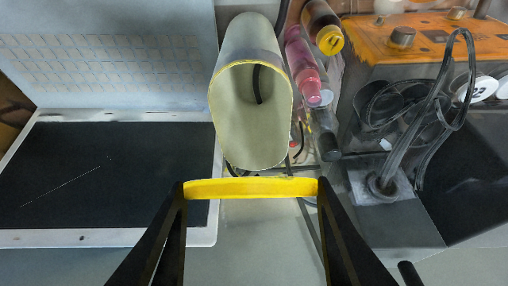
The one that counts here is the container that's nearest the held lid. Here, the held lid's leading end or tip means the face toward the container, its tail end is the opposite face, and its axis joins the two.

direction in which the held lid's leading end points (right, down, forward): [-0.02, -0.97, 0.26]
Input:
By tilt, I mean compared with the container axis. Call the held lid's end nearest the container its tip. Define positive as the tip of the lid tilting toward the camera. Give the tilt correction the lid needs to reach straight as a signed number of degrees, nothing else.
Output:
-26
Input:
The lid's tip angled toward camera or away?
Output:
toward
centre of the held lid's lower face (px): (254, 184)
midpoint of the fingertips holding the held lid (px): (249, 181)
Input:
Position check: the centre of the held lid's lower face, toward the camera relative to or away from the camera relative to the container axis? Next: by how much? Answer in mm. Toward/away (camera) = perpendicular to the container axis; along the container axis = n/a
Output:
5 mm toward
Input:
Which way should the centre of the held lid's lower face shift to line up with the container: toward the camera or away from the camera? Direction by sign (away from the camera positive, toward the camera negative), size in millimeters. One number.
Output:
5
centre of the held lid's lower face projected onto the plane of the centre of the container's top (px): (253, 127)
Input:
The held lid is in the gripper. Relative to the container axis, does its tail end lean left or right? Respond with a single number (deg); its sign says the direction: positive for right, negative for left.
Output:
1
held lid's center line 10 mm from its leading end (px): (254, 196)
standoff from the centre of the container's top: 71 mm
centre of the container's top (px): (253, 130)
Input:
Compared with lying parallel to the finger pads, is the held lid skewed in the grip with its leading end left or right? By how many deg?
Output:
0°
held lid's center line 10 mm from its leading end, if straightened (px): (254, 195)
